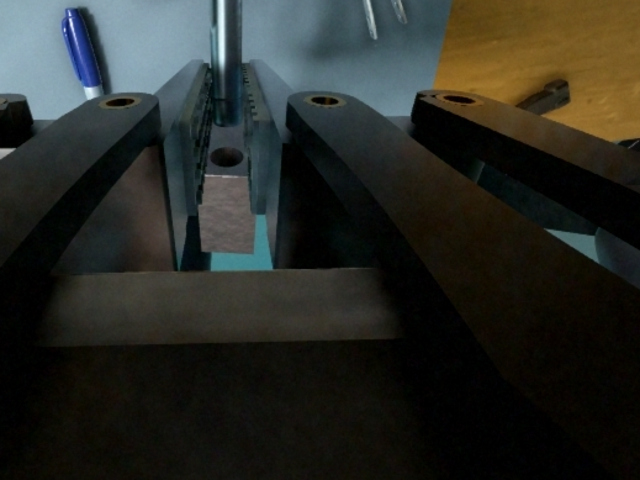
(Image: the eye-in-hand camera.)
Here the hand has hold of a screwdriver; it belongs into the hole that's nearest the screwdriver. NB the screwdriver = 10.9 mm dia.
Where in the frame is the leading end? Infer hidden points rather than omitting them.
(227, 122)

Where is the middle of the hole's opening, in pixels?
(226, 156)

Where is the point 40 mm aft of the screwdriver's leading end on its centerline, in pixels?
(225, 7)

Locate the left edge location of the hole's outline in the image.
(209, 156)

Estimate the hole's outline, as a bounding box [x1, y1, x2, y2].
[209, 147, 243, 167]

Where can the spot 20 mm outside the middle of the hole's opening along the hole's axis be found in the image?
(226, 113)

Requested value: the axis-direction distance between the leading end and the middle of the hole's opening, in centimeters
1.63 cm

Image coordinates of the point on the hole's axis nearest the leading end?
(226, 122)

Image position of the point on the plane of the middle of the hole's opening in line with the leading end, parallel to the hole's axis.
(227, 156)

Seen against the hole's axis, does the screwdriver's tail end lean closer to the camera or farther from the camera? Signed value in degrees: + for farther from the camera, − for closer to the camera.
9

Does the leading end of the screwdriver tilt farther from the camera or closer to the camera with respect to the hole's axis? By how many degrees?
Closer, 9°

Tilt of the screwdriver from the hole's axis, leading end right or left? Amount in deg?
0°

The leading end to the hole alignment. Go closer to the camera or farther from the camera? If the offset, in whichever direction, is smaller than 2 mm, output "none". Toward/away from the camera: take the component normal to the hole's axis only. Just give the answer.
none
